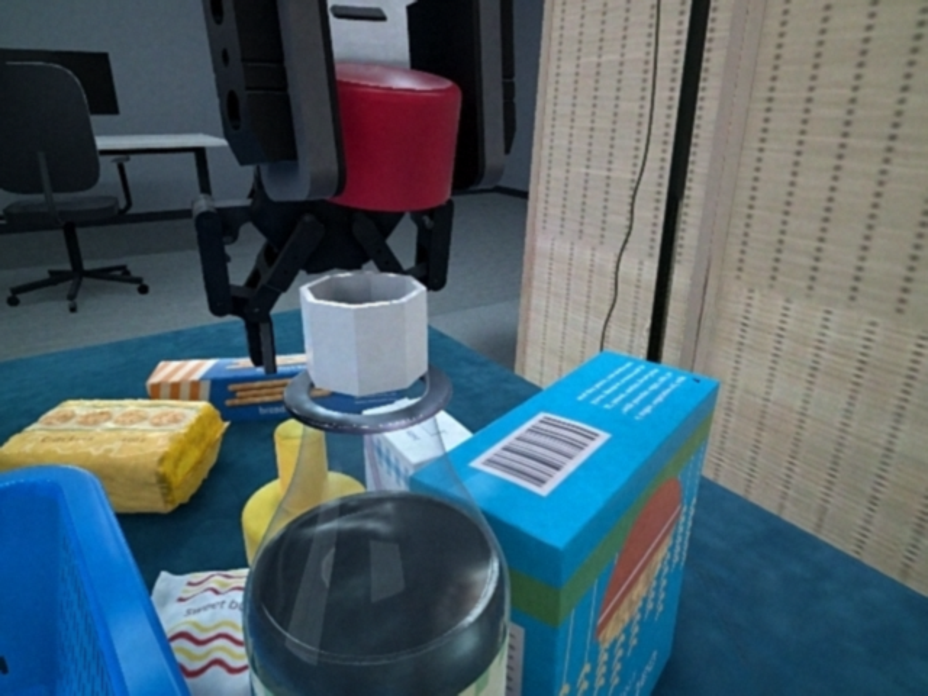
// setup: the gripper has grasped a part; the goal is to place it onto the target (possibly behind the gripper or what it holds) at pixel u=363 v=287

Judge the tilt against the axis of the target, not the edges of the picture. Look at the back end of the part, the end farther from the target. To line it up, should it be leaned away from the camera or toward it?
Away
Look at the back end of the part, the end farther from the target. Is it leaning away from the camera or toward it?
Toward it
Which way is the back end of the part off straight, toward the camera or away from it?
Toward the camera, by 10°.
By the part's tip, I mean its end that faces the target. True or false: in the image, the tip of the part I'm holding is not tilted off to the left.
False
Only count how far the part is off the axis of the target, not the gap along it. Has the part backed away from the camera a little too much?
Yes
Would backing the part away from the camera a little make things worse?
Yes
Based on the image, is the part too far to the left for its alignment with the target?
No
